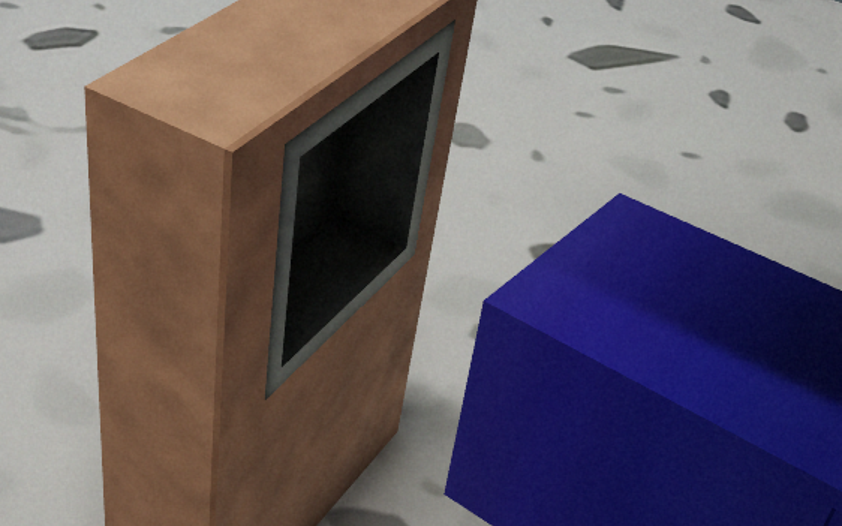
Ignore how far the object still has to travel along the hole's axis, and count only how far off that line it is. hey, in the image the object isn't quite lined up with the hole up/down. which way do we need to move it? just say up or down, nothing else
up
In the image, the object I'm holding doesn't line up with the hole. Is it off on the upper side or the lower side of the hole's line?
lower
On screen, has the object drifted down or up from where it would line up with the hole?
Down
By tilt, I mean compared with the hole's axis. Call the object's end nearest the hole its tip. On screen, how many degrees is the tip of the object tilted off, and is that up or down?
3°, up
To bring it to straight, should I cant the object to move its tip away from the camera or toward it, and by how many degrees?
Tip toward the camera, 6°
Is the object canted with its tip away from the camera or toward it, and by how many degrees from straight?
Tip away from the camera, 6°
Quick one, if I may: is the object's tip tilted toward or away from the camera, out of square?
Away
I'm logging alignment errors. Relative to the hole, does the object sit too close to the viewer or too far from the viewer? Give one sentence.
It sits too close to the viewer.
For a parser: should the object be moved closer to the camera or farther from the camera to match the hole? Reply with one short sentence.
It should be moved farther from the camera.
